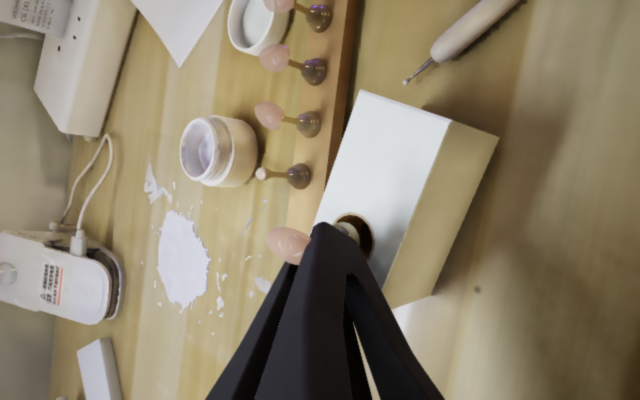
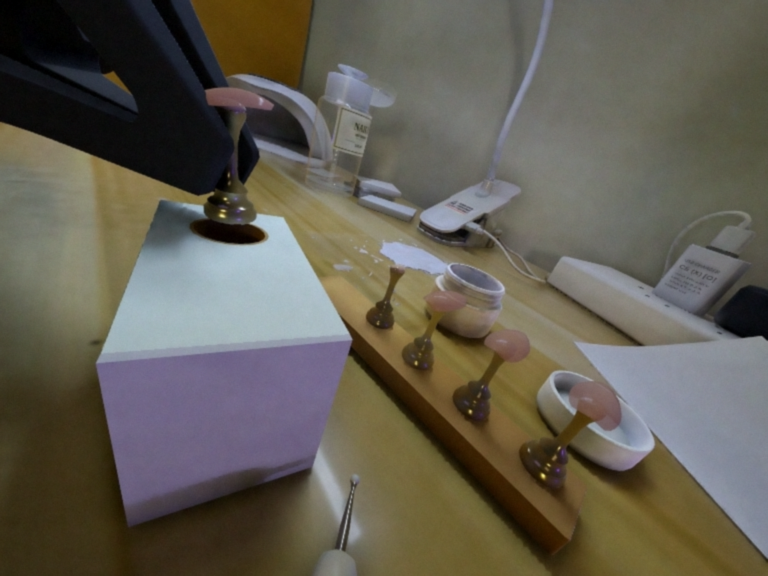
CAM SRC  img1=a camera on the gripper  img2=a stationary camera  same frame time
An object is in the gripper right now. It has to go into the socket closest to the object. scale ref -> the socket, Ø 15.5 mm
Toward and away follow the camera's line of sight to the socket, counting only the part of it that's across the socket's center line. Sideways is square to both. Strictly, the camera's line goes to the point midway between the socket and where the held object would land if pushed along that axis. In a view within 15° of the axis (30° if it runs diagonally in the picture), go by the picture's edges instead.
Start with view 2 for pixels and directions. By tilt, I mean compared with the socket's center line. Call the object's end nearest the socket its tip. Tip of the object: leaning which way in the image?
Right
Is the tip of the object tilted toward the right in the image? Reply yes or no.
yes
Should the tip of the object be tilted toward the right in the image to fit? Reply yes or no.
no
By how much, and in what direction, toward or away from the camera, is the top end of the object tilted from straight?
2° toward the camera
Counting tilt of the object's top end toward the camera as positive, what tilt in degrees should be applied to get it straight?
-2°
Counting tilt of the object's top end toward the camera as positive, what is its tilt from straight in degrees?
2°
